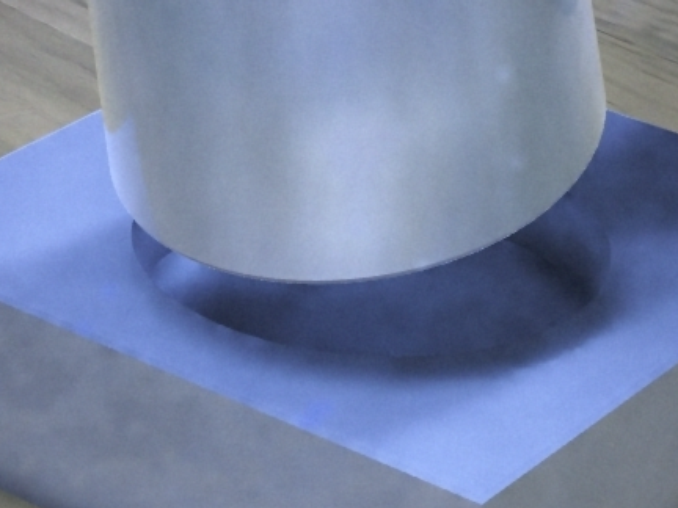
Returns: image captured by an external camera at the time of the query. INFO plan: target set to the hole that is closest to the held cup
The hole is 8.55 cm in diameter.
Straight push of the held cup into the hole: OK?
Not yet. Tilt the held cup's rear end 9° right and 11° farther from the camera, pivoting on its lower end. Shift the held cup 3.7 mm right and 15.4 mm farther from the camera. Then push it straight in.
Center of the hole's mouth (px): (371, 238)
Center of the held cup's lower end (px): (357, 130)
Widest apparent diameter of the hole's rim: 479 px
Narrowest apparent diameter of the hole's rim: 220 px
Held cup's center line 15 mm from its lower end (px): (346, 57)
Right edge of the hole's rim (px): (612, 253)
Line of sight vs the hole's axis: 63°
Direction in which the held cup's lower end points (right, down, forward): [0.12, 0.76, 0.64]
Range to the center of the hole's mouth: 56.2 cm
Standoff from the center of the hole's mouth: 28.1 mm
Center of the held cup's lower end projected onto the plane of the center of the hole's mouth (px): (348, 277)
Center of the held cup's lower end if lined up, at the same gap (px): (381, 93)
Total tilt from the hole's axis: 14°
